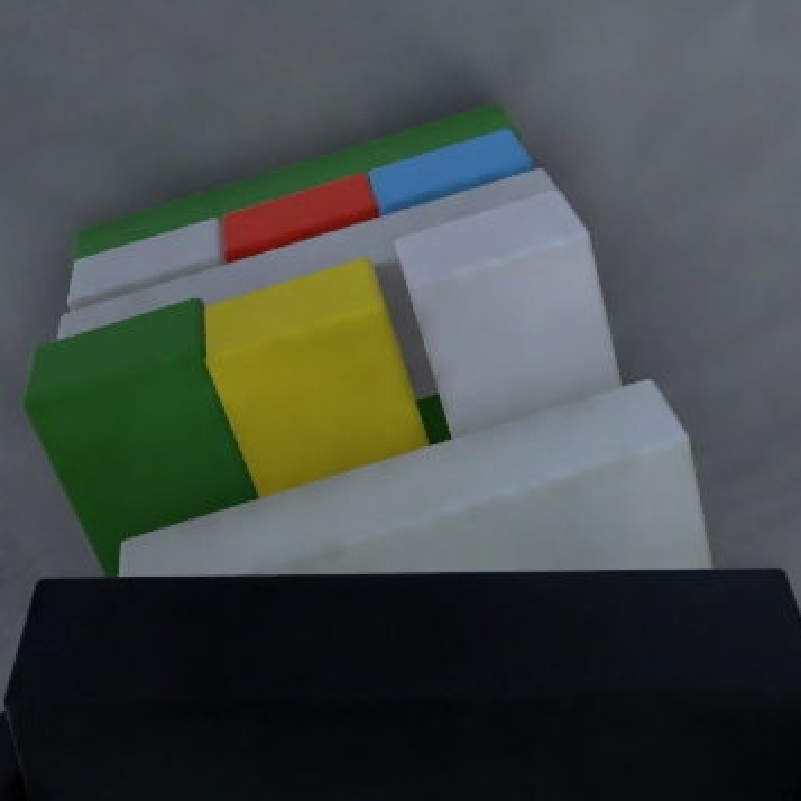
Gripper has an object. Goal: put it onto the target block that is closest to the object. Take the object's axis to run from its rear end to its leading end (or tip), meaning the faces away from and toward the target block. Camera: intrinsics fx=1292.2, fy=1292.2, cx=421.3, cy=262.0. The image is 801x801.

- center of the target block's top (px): (320, 403)
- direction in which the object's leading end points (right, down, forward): [-0.03, -0.57, 0.82]
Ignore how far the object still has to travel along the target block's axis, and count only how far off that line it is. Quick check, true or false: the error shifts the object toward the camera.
False
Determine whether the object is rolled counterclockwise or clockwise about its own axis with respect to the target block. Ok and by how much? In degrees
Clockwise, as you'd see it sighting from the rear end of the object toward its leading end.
clockwise, 14.6°
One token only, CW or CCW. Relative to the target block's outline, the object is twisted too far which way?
CW
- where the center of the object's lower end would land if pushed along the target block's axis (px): (364, 437)
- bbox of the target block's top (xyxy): [199, 299, 432, 501]
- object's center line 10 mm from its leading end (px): (417, 771)
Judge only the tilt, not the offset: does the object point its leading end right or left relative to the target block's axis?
right
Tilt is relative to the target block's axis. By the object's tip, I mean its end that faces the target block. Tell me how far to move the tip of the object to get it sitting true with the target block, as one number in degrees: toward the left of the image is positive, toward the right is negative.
8.7°
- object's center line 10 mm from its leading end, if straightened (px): (437, 753)
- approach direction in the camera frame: [-0.16, -0.42, 0.89]
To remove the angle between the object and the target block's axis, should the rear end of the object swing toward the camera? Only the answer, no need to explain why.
yes
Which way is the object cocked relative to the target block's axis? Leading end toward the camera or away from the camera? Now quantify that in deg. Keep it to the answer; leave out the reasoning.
toward, 7.8°
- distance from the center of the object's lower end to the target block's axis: 5.6 mm
